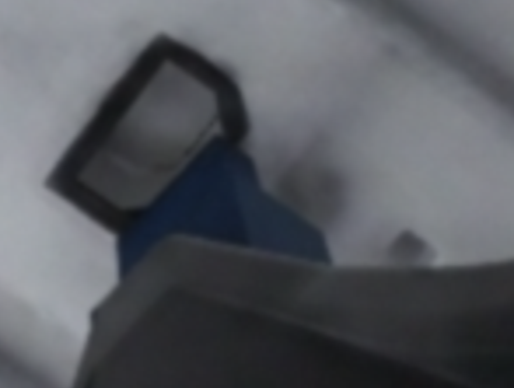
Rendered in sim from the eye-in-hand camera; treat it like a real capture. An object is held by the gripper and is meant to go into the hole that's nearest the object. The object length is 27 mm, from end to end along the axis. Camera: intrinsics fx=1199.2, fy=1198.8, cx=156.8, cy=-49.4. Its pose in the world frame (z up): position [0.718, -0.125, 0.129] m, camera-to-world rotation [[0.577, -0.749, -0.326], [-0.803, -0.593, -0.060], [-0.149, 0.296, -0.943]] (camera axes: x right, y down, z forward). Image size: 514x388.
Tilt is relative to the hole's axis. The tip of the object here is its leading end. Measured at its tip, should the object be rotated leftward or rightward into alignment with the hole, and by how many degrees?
Rightward, 13.3°

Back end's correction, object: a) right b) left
b

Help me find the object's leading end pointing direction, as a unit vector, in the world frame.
[-0.07, 0.22, -0.97]

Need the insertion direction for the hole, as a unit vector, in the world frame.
[0.00, 0.00, -1.00]

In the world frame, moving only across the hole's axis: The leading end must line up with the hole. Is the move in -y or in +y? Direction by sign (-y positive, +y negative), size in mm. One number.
-6.9

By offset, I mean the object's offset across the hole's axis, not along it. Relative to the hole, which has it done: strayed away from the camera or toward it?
away

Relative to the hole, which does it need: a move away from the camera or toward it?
toward

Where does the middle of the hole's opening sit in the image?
(156, 146)

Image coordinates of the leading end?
(193, 206)

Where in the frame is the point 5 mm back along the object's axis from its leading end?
(198, 234)

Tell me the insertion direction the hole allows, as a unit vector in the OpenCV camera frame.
[0.15, -0.30, 0.94]

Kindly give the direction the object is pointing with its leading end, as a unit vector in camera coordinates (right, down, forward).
[-0.07, -0.36, 0.93]

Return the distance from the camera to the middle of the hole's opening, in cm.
12.9 cm

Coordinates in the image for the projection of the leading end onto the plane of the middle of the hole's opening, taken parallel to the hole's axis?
(195, 199)

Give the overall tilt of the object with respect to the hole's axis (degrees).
13.3°
